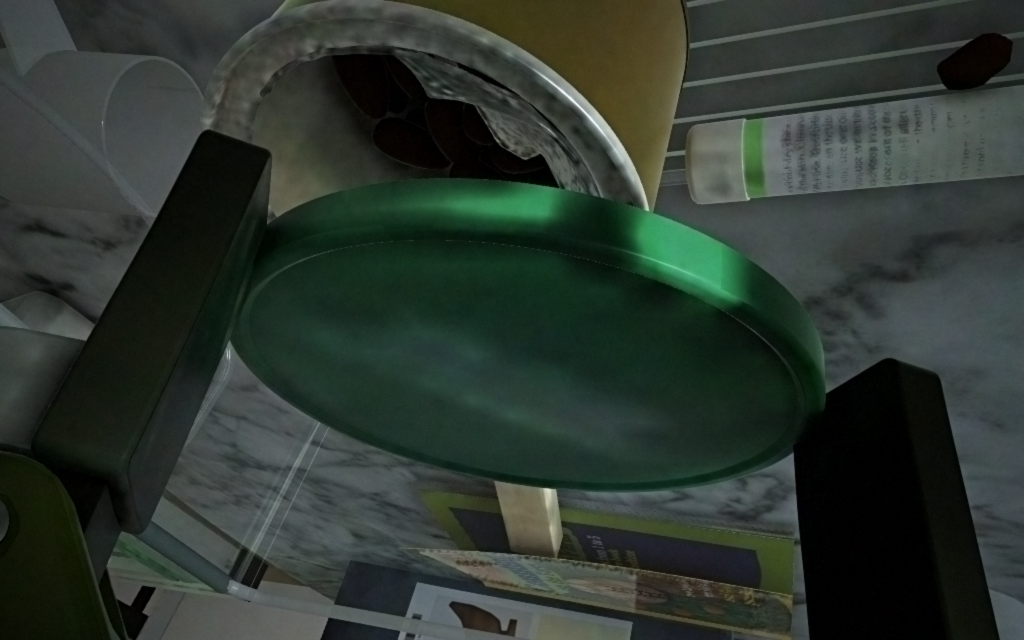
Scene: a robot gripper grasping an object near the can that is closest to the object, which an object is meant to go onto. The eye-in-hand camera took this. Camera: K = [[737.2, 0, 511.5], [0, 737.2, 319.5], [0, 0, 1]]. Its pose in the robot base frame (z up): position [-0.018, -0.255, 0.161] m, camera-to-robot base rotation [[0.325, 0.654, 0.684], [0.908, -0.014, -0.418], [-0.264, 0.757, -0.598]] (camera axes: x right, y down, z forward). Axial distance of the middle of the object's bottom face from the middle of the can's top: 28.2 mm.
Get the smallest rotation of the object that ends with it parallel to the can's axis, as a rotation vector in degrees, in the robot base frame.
[2, -11, 0]
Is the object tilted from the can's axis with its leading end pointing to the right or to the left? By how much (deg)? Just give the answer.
9° left
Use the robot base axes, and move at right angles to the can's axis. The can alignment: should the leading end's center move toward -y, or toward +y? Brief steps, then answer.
Move to the right ≈ -24.8 mm, along [0.60, 0.80, 0.00]
Move further from the camera ≈ 12.5 mm, along [0.80, -0.60, 0.00]
y: -24.8 × 0.8 + 12.5 × -0.6 = -27.3 mm
Answer: -y
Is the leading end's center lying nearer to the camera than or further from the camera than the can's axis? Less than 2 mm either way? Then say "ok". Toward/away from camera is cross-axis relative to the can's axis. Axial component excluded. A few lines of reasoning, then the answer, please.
Leading end at [520, 364], can at [418, 228]
Gap along the axis ≈ 28.2 mm
Pushed straight on, it lands at [561, 238]
Its miss has a component of 46.3 px nearer to the camera
Scale that way ≈ 3.7 px/mm
Offset = 46.3 / 3.7 = 12.5 mm
Answer: Nearer
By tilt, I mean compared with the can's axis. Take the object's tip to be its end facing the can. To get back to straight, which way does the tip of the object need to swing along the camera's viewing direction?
Away from the camera
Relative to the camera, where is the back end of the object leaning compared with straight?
Away from the camera
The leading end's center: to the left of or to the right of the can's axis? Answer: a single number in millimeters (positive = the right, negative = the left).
24.8
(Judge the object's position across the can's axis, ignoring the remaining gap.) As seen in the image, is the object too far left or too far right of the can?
Too far right
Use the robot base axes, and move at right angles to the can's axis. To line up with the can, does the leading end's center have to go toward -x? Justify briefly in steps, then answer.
Move to the right ≈ -24.8 mm, along [0.60, 0.80, 0.00]
Move further from the camera ≈ 12.5 mm, along [0.80, -0.60, 0.00]
x: -24.8 × 0.6 + 12.5 × 0.8 = -4.9 mm
Answer: Yes
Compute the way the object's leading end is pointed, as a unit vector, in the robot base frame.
[-0.19, -0.04, -0.98]
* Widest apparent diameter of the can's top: 481 px
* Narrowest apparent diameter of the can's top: 316 px
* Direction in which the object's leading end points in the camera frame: [0.16, -0.87, 0.47]
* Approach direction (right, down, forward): [0.26, -0.76, 0.60]
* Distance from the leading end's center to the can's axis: 27.7 mm
